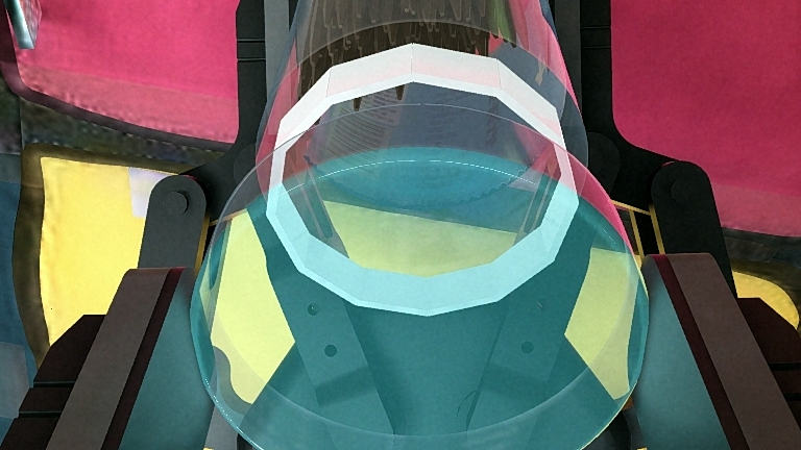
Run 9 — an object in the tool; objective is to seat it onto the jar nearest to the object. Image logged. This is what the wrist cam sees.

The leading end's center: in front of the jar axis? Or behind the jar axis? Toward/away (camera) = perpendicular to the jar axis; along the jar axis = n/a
in front

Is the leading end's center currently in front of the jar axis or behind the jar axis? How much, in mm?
4.7 mm in front

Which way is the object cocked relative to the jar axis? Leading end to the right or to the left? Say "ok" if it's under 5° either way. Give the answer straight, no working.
ok

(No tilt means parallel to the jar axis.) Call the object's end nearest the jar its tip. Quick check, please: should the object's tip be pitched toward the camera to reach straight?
Yes

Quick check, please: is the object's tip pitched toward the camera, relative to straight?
No

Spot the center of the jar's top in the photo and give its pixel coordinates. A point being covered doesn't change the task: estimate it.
[420, 209]

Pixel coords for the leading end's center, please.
[418, 292]

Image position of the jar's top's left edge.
[266, 209]

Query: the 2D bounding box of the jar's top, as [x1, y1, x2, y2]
[266, 74, 574, 316]

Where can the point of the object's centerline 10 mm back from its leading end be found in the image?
[418, 343]

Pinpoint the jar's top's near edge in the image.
[421, 74]

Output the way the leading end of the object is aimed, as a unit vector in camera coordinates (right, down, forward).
[0.01, -0.55, 0.84]

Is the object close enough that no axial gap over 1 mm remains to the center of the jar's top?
no

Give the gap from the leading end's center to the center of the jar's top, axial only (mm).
22.8

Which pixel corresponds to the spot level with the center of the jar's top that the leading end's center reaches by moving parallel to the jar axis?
[419, 186]

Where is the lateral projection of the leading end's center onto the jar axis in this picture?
[420, 317]
